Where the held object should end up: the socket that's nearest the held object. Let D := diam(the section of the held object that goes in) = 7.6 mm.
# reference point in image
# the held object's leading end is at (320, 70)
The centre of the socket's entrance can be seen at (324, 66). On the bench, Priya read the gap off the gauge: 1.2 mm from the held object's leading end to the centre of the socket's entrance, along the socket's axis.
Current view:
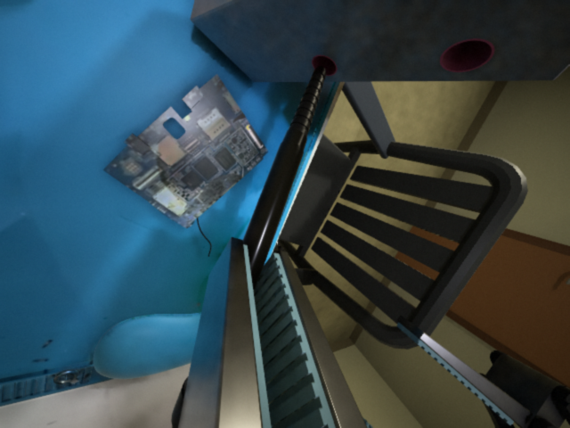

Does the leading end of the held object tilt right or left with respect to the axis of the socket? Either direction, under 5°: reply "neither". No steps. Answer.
neither
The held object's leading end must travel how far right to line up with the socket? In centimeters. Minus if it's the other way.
0.1
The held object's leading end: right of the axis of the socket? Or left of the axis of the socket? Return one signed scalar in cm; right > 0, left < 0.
-0.1
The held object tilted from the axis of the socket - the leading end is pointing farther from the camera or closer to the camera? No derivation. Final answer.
farther
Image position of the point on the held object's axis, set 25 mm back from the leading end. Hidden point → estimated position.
(304, 115)
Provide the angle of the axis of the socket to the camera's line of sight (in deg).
59
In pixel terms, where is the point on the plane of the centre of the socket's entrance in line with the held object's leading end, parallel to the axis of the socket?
(321, 68)
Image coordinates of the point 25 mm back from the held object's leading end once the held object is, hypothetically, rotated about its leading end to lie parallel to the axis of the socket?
(301, 121)
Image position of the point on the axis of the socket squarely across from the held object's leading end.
(323, 68)
